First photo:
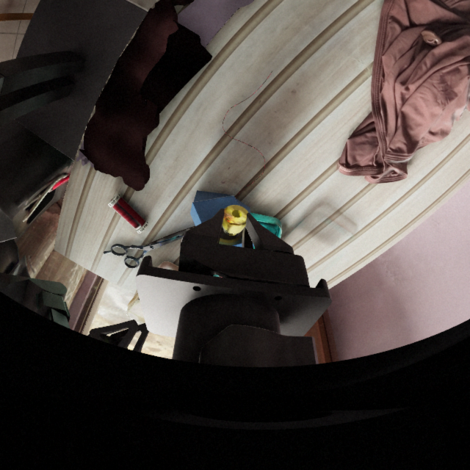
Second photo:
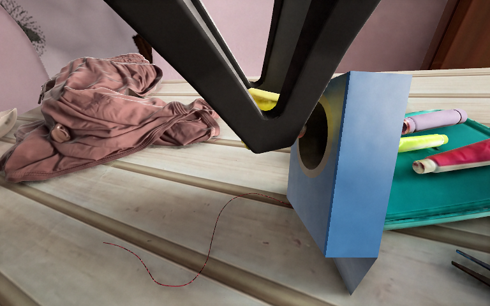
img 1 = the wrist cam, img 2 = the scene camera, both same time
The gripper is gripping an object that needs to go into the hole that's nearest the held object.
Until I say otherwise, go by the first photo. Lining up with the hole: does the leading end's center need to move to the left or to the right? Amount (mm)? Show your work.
Leading end at (230, 229), hole at (226, 227)
Gap along the axis ≈ 3.9 mm
Pushed straight in, it lands at (229, 232)
Its miss has a component of 4.8 px to the right
Scale that way ≈ 1.09 px/mm
Offset = 4.8 / 1.09 = 4.4 mm
=> 4.4 mm left
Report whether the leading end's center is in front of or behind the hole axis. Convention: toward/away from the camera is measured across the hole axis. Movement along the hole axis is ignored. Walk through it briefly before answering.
The first photo: leading end at (230, 229), hole at (226, 227)
The second photo: leading end at (301, 121), hole at (310, 136)
Let g be the gap along the axis, d the offset away from the first photo's camera, and s the offset to the right in the first photo
s ≈ 4.4 mm
In the first photo it looks -0.4 mm out along the axis: 0.62 g + 0.78 d - 0.01 s = -0.4
In the second photo it looks 3.8 mm out along the axis: 0.93 g + 0.27 d + 0.25 s = 3.8
Solving: g = 3.9 mm, d = -3.6 mm
=> in front
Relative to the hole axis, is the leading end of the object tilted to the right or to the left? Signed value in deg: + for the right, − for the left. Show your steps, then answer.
Leading end at (230, 229)
20 mm back along its center line: (236, 215)
If it were straight, that would be at (236, 216)
The difference has a component of 0.7 px to the left
At about 1.19 px/mm, that's 0.7 / 1.19 = 0.6 mm
Its rear end leans asin(0.6 / 20) = 2° that way, so its leading end points to the right
=> +2
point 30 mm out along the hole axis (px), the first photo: (235, 206)
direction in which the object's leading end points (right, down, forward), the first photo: [-0.24, 0.57, 0.79]
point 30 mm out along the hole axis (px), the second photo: (234, 133)
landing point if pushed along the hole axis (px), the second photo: (311, 121)
